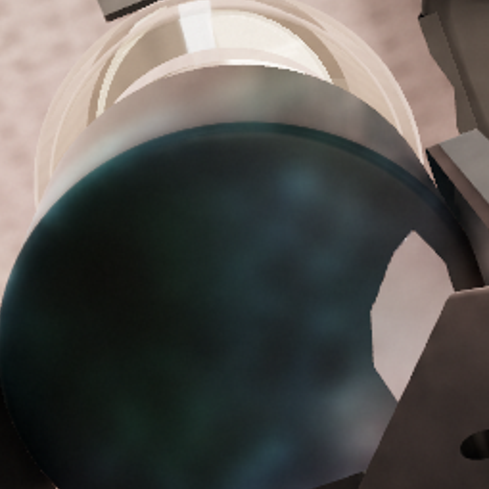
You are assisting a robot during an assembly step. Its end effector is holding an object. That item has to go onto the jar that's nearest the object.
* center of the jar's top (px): (236, 233)
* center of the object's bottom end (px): (239, 264)
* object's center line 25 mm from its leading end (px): (246, 352)
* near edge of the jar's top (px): (211, 59)
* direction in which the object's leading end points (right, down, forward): [-0.01, -0.35, 0.94]
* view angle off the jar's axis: 15°

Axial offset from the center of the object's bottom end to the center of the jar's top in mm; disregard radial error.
Hard to tell when looking along the axis: roughly 4 to 21 mm. A side view would help.
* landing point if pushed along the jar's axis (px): (235, 237)
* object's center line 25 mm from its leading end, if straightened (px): (247, 323)

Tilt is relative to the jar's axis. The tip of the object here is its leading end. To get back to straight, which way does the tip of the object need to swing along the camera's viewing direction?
Away from the camera

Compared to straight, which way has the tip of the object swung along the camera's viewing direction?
Toward the camera

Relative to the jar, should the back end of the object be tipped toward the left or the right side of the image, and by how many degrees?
Toward the right side, 2 degrees

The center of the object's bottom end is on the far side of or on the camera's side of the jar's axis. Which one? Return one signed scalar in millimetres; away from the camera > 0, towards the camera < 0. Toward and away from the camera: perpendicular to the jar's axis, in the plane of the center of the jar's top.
0.8

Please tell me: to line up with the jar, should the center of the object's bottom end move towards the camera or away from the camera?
towards
